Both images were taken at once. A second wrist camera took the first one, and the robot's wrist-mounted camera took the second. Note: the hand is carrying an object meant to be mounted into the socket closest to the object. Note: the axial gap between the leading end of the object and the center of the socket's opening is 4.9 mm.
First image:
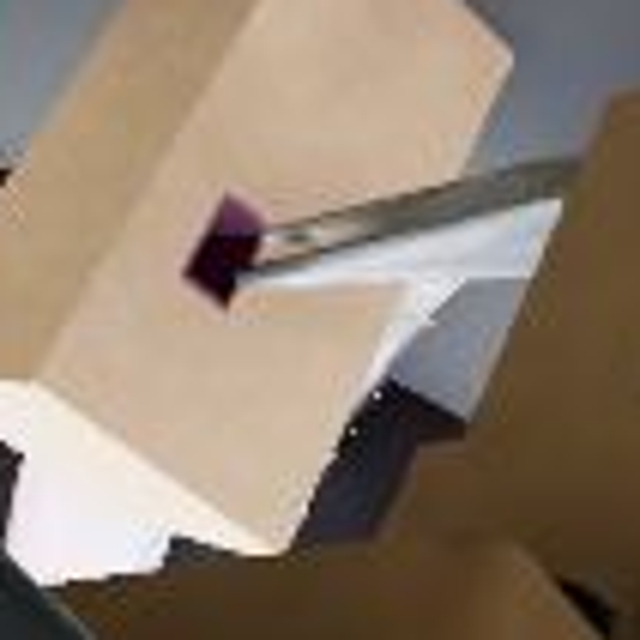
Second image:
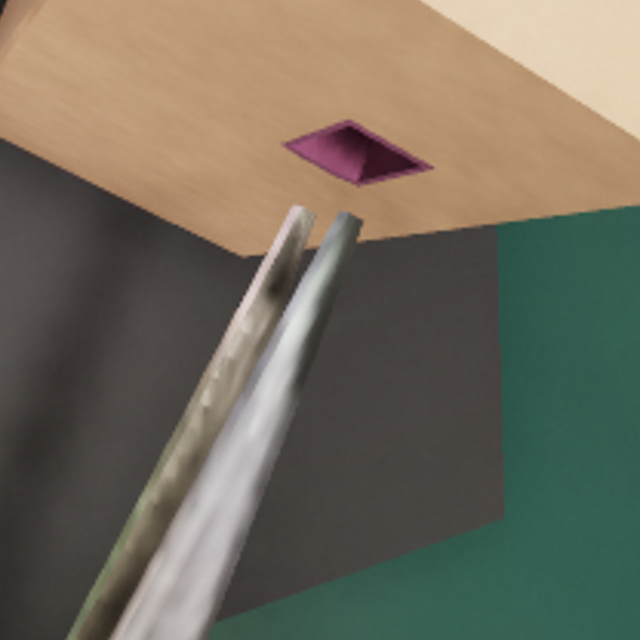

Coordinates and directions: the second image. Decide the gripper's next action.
Swing the object's rear end 3° right and 6° to the near side, pivoting on its leading end. Roll it 11° counterclockwise, as seen from its rear end. Then slide it straight in.

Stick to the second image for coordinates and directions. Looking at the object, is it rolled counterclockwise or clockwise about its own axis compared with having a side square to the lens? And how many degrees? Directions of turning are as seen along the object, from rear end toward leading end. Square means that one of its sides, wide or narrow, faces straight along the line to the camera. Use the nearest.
35° clockwise
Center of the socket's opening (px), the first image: (226, 251)
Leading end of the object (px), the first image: (252, 257)
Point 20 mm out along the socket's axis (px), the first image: (337, 253)
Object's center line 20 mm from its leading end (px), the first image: (377, 239)
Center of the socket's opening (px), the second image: (352, 156)
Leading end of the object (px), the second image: (327, 212)
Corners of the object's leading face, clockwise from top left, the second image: (292, 203), (348, 211), (365, 221), (309, 212)
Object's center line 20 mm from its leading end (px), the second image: (217, 458)
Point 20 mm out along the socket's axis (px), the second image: (256, 402)
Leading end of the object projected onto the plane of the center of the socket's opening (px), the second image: (350, 153)
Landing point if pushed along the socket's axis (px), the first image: (227, 256)
